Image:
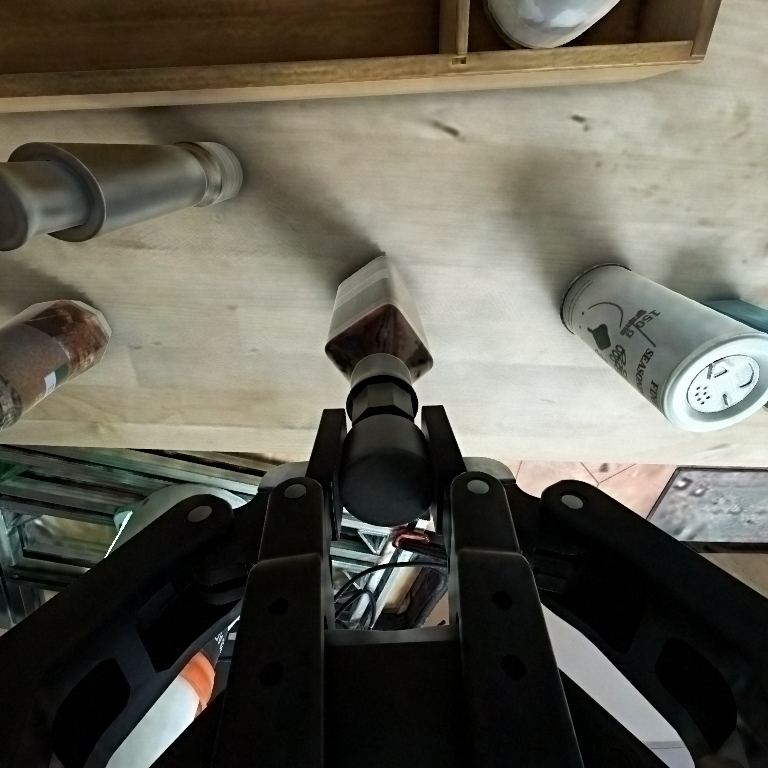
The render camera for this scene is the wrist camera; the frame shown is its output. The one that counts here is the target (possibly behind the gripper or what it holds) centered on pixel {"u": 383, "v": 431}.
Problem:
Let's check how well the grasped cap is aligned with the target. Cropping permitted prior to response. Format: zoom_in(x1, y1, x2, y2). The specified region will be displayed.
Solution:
zoom_in(310, 370, 460, 520)
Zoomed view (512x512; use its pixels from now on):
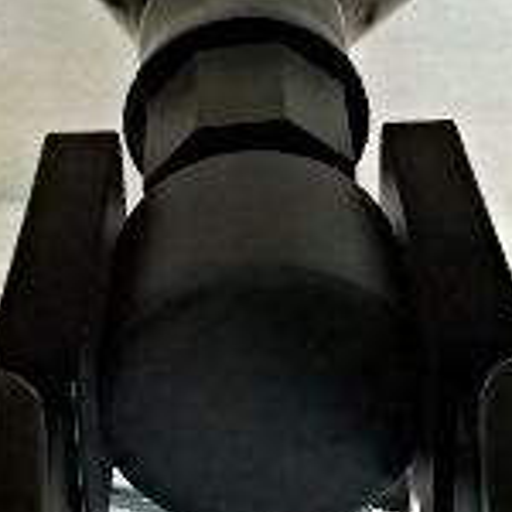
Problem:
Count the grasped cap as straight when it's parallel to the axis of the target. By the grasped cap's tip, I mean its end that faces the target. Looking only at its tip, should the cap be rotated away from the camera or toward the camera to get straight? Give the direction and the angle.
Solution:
Toward the camera, 5°
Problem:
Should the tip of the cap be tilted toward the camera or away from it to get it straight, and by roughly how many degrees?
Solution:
Toward the camera, 5°
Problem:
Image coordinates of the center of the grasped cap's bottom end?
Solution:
(257, 277)
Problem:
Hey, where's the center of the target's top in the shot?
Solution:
(252, 210)
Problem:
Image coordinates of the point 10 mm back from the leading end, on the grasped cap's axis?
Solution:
(260, 347)
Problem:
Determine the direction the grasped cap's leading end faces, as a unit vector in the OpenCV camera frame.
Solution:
[-0.02, -0.44, 0.90]
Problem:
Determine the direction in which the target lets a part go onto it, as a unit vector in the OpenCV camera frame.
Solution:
[-0.03, -0.52, 0.86]
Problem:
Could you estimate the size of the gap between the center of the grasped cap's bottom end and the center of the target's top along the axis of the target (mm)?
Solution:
10.1
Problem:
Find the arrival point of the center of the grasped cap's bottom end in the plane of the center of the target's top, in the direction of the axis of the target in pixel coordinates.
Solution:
(254, 208)
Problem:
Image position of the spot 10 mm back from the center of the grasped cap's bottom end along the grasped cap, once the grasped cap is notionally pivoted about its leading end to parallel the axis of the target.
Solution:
(261, 356)
